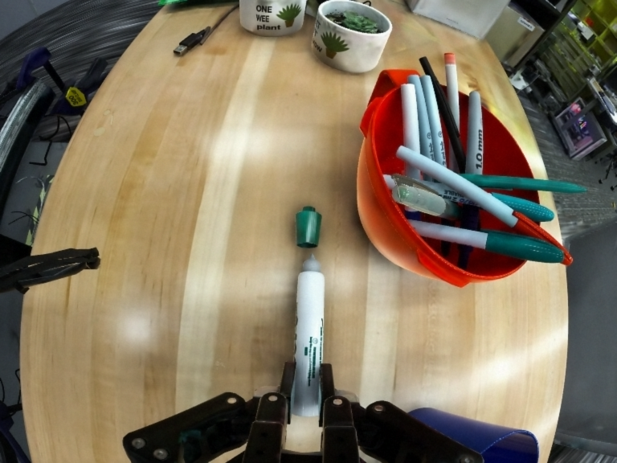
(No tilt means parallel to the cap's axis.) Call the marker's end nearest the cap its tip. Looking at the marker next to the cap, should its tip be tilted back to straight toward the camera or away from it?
Its tip should be tilted back toward the camera.
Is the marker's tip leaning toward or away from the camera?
It's leaning away from the camera.
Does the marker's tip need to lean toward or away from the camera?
It needs to lean toward the camera.
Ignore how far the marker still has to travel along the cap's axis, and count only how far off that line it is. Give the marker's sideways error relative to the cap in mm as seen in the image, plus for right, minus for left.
+4 mm
